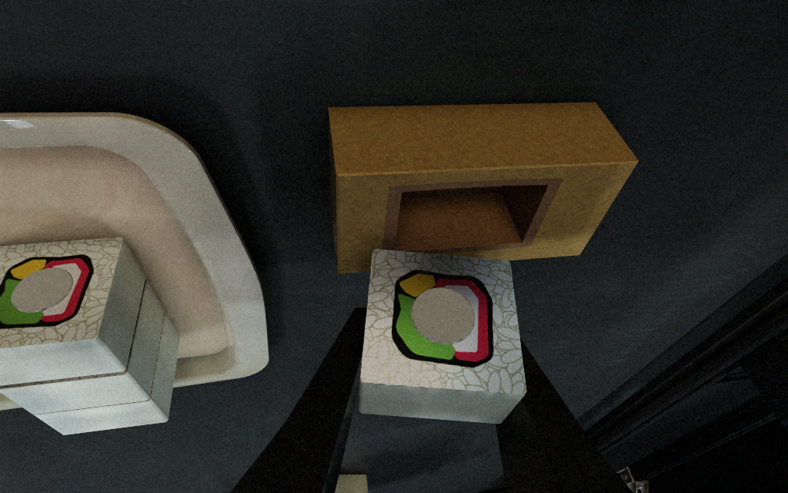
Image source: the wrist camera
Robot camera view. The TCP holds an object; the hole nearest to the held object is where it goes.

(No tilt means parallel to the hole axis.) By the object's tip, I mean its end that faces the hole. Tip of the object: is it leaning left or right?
Right.

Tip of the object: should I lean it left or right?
Left.

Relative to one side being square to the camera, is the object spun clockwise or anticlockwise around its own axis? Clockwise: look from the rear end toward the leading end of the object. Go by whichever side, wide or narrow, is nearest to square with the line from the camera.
clockwise

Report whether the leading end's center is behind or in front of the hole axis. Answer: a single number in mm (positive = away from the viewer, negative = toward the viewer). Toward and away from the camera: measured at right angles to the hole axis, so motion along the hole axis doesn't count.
7.8

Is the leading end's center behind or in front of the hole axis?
behind
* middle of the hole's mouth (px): (467,219)
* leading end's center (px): (436,276)
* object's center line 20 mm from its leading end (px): (436,339)
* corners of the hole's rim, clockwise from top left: (402,191), (549,183), (521,243), (393,252)
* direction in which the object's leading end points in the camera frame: [0.05, -0.79, 0.61]
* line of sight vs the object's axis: 56°
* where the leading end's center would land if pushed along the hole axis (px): (428,248)
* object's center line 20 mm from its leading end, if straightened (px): (452,337)
